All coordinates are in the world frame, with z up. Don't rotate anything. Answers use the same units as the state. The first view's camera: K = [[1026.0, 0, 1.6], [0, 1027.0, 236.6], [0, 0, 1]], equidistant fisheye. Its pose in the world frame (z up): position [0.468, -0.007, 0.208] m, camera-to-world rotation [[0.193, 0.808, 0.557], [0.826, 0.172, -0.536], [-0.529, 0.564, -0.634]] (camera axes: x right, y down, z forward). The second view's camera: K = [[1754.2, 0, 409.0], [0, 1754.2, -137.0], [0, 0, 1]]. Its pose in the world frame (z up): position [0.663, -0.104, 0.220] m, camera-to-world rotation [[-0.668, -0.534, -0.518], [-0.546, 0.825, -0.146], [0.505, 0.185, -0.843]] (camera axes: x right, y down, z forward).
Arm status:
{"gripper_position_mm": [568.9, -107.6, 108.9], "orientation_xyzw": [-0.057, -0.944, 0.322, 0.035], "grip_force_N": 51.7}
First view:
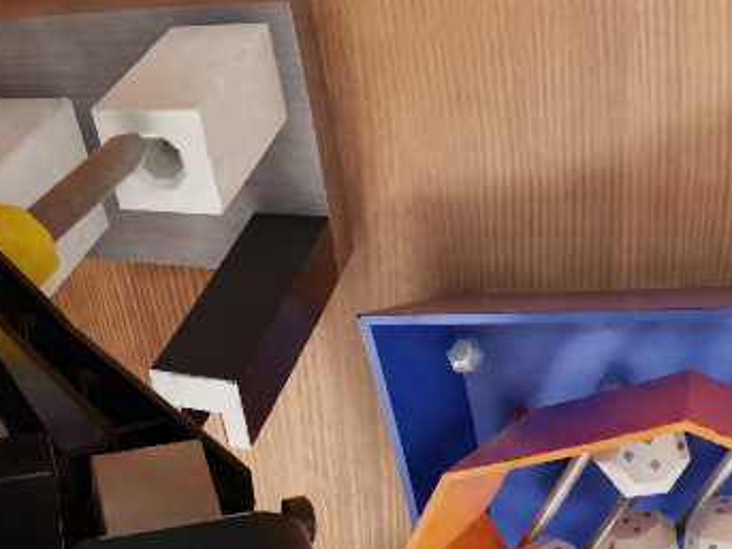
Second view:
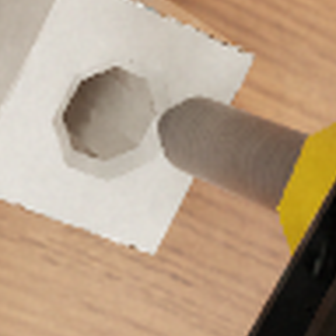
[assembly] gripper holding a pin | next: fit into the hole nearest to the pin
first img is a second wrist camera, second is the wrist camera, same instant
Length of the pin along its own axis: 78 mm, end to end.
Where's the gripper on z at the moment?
108.9 mm
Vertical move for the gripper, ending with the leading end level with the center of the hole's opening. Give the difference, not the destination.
[0.0, 0.0, -1.7]
